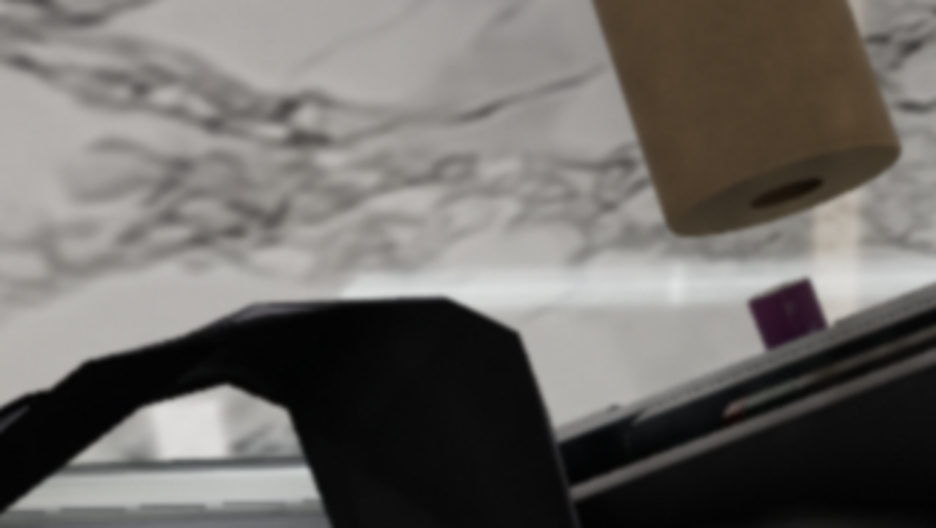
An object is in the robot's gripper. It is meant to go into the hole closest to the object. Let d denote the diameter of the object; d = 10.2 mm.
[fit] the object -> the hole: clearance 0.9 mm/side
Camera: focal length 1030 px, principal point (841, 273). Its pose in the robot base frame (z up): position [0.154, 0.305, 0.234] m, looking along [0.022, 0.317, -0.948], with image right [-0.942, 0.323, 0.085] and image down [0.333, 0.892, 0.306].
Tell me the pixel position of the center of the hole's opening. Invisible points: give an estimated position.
(786, 193)
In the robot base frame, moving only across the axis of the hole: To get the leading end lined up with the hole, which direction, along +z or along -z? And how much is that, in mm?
Hard to tell from this view: probably between 11.0 mm -z and 0.0 mm. I'd look again from closer, or from another side.
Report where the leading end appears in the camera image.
(776, 286)
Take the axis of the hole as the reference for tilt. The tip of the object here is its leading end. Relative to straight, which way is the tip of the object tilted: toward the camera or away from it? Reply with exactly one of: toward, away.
toward
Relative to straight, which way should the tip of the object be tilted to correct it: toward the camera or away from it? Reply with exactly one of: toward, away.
away
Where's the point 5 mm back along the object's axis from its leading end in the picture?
(789, 316)
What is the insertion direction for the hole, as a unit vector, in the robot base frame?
[0.00, -0.91, -0.42]
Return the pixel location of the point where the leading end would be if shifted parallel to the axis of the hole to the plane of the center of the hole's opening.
(748, 204)
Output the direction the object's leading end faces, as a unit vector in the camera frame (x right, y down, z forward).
[-0.36, -0.93, -0.08]
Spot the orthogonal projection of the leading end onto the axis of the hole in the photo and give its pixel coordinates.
(815, 274)
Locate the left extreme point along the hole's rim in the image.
(749, 206)
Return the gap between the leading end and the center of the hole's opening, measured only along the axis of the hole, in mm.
13.3 mm
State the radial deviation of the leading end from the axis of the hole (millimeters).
6.3 mm
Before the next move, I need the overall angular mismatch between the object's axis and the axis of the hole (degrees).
11.4°
